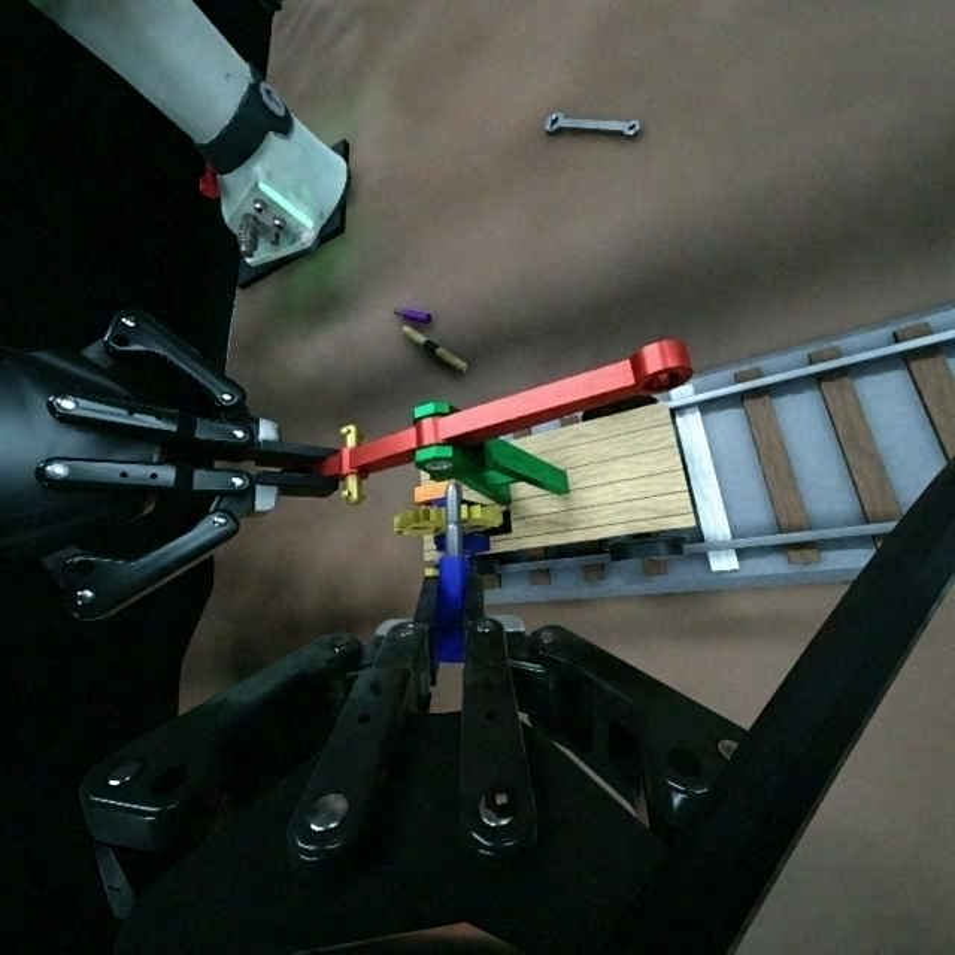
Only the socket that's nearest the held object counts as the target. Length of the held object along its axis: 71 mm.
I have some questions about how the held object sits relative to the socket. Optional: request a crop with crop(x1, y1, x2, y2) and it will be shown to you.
crop(380, 420, 530, 570)
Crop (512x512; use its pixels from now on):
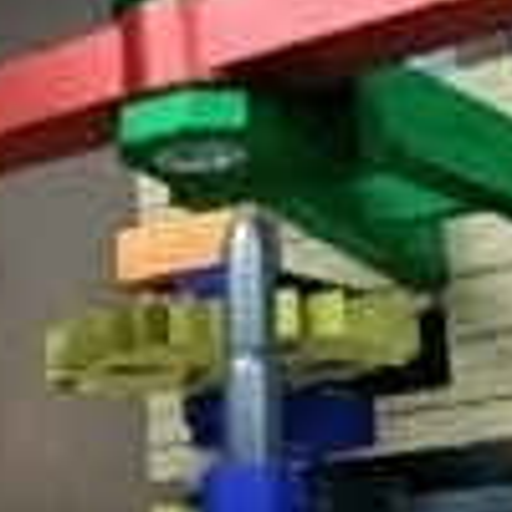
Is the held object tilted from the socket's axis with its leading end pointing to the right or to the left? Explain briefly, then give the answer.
Leading end at (247, 220)
30 mm back along its center line: (252, 456)
If it were straight, that would be at (265, 455)
The difference has a component of 12.9 px to the left
At about 8.2 px/mm, that's 12.9 / 8.2 = 1.6 mm
Its tail end leans asin(1.6 / 30) = 3° that way, so its leading end points to the right
Final answer: right
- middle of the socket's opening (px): (200, 156)
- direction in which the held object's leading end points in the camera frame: [-0.03, -0.97, 0.25]
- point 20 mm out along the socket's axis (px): (210, 304)
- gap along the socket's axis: 9.9 mm
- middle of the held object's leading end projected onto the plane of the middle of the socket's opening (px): (242, 147)
